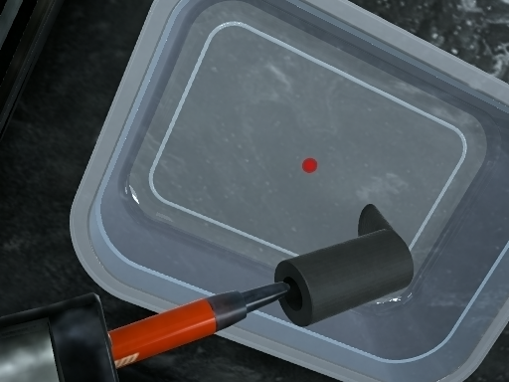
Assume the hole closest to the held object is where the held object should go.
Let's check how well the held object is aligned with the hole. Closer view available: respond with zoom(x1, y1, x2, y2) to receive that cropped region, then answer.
zoom(160, 170, 330, 340)
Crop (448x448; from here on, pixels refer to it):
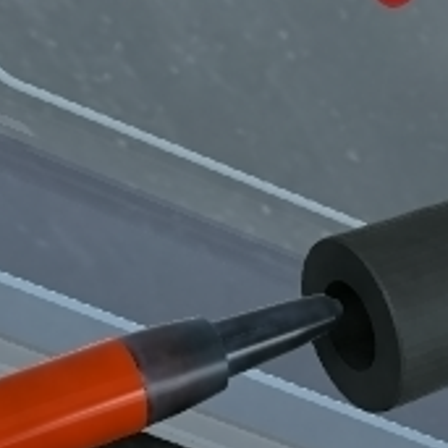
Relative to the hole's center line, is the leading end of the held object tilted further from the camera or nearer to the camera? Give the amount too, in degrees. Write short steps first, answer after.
If it were straight, the held object would be seen about 62° from end-on
It's seen about 61° from end-on
Its rear end leans 62 - 61 = 1° nearer to the camera, so its leading end points further from the camera
Answer: Further, 1°
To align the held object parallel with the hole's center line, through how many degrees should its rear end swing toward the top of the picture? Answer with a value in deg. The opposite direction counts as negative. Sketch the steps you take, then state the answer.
Leading end at x=340, y=306
50 mm back along its center line: x=34, y=417
If it were straight, that would be at x=31, y=412
The difference has a component of 5.5 px toward the bottom of the picture
At about 7.53 px/mm, that's 5.5 / 7.53 = 0.7 mm
Its rear end leans asin(0.7 / 50) = 1° that way, so its leading end points toward the top of the picture
Answer: 1
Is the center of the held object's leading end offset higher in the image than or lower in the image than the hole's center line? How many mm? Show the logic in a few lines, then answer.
Leading end at x=340, y=306, hole at x=348, y=326
Gap along the axis ≈ 2.2 mm
Pushed straight in, it lands at x=352, y=302
Its miss has a component of 20.8 px toward the top of the picture
Scale that way ≈ 6.68 px/mm
Offset = 20.8 / 6.68 = 3.1 mm
Answer: Higher, 3.1 mm
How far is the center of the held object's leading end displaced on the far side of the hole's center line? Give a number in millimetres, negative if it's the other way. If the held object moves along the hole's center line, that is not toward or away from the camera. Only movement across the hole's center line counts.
-3.5
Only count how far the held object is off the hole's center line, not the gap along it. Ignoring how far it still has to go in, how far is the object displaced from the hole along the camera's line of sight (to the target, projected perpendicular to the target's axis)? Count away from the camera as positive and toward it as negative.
-3.5 mm
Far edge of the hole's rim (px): x=328, y=332
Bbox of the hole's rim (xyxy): [323, 280, 375, 371]
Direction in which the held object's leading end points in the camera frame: [0.85, -0.22, 0.48]
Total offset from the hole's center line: 4.7 mm
